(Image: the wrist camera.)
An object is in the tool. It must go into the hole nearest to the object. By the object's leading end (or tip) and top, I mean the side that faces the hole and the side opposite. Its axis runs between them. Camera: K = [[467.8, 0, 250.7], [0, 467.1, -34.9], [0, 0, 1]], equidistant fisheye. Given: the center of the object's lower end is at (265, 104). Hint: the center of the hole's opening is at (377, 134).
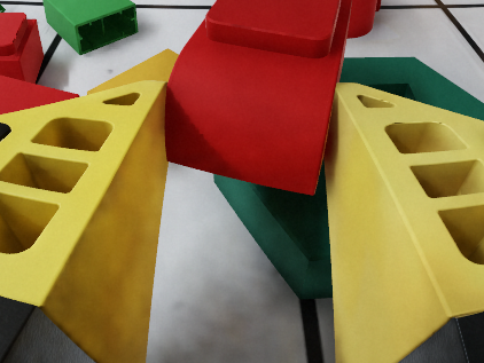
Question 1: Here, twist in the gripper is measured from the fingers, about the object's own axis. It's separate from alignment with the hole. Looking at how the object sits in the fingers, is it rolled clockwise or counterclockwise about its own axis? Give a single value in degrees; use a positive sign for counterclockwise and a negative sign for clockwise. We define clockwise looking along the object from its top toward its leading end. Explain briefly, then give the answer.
Across its leading end, its midline runs from (201, 91) to (332, 116)
Square in the fingers, that would run from (197, 102) to (332, 105)
So it's rolled about 15° clockwise
Final answer: -15
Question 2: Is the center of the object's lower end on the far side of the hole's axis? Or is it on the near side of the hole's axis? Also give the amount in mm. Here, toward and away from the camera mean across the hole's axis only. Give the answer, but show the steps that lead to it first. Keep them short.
Leading end at (265, 104), hole at (377, 134)
Gap along the axis ≈ 22.1 mm
Pushed straight in, it lands at (261, 167)
Its miss has a component of 50.3 px to the near side
Scale that way ≈ 2.51 px/mm
Offset = 50.3 / 2.51 = 20.0 mm
Final answer: Near side, 20.0 mm
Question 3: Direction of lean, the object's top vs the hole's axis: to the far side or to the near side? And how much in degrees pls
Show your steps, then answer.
Leading end at (265, 104)
20 mm back along its center line: (269, 33)
If it were straight, that would be at (269, 32)
The difference has a component of 0.9 px to the near side
At about 2.54 px/mm, that's 0.9 / 2.54 = 0.4 mm
Its top leans asin(0.4 / 20) = 1° that way, so its leading end points to the far side
Final answer: Near side, 1 degree
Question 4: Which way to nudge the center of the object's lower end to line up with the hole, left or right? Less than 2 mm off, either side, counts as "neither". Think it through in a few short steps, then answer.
Leading end at (265, 104), hole at (377, 134)
Gap along the axis ≈ 22.1 mm
Pushed straight in, it lands at (261, 167)
Its miss has a component of 109.2 px left
Scale that way ≈ 3.61 px/mm
Offset = 109.2 / 3.61 = 30.2 mm
Final answer: Right
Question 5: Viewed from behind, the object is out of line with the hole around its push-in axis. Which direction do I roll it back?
Counterclockwise
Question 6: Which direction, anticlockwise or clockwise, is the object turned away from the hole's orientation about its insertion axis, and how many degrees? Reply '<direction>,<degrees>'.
clockwise,16
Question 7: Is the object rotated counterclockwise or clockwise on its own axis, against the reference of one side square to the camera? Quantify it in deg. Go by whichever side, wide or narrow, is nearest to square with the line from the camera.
Clockwise, 12 degrees
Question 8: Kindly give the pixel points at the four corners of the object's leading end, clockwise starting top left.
(231, 40), (343, 59), (314, 195), (160, 159)
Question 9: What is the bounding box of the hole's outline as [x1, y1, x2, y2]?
[313, 83, 455, 201]
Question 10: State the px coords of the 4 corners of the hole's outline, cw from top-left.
(313, 84), (408, 83), (455, 191), (333, 201)
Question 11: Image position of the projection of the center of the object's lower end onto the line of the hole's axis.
(392, 73)
